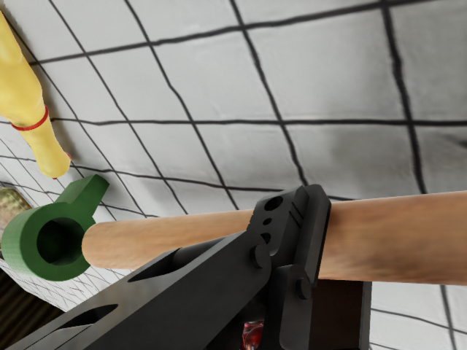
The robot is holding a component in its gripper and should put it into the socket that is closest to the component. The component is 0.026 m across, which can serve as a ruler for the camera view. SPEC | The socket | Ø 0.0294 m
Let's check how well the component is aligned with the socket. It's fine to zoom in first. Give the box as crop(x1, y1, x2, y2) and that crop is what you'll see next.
crop(0, 100, 230, 330)
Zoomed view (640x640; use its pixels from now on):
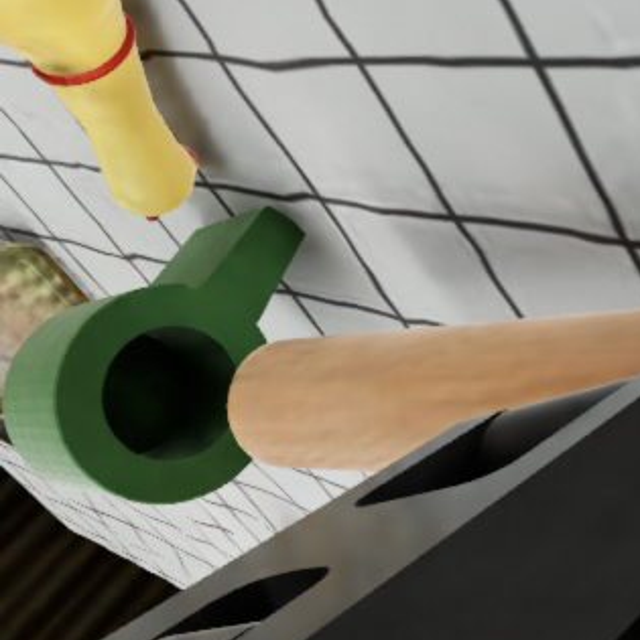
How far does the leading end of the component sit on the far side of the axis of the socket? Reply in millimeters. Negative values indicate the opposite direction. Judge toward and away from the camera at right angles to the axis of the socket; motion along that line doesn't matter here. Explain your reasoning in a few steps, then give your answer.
Leading end at (284,402), socket at (172,392)
Gap along the axis ≈ 31.1 mm
Pushed straight in, it lands at (230,403)
Its miss has a component of 58.3 px away from the camera
Scale that way ≈ 4.54 px/mm
Offset = 58.3 / 4.54 = 12.8 mm
Answer: +12.8
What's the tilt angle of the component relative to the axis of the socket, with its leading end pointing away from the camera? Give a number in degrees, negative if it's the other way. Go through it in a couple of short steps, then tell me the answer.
If it were straight, the component would be seen about 22° from end-on
It's seen about 28° from end-on
Its rear end leans 28 - 22 = 6° away from the camera, so its leading end points towards the camera
Answer: -6
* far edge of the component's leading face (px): (340,400)
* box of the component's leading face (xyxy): [224, 339, 340, 467]
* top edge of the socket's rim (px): (174,325)
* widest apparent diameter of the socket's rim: 140 px
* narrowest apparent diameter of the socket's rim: 132 px
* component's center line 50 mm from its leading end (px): (424,400)
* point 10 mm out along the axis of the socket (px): (187,392)
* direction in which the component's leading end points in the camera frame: [-0.71, 0.12, 0.70]
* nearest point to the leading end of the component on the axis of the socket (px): (222,390)
